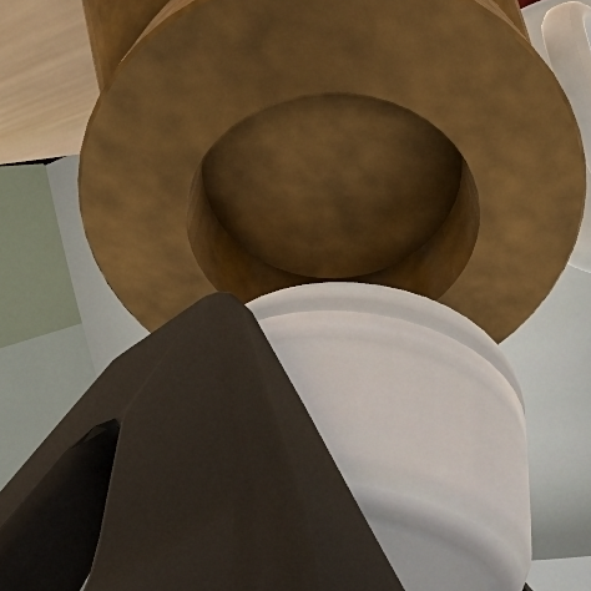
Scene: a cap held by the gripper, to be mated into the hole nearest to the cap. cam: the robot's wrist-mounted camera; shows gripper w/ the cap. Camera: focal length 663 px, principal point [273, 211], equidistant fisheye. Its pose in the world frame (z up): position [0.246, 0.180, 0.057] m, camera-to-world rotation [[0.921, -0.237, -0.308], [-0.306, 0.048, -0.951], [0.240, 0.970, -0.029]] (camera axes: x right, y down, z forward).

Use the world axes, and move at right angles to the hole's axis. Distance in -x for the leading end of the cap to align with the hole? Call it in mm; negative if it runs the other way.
+0.4
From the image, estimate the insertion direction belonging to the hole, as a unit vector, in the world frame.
[-0.06, -0.83, -0.55]
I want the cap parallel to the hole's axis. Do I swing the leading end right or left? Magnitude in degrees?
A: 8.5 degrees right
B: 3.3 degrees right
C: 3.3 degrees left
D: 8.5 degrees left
D
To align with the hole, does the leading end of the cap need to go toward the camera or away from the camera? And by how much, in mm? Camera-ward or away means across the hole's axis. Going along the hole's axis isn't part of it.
6.0 mm toward
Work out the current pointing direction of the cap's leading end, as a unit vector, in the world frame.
[0.08, -0.86, -0.51]
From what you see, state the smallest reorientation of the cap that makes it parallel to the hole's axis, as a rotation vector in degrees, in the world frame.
[3, 4, -7]
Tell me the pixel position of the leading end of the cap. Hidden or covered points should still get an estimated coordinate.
[357, 393]
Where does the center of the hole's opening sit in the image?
[333, 229]
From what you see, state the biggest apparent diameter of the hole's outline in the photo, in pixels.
295
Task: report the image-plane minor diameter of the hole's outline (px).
242
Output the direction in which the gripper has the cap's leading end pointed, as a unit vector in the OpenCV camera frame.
[0.21, -0.55, 0.81]
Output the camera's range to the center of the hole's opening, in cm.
7.7 cm
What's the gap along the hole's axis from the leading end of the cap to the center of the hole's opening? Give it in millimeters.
19.8 mm
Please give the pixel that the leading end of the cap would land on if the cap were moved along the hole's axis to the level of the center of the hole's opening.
[352, 269]
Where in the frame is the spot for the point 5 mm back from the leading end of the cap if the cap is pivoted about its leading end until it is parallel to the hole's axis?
[359, 433]
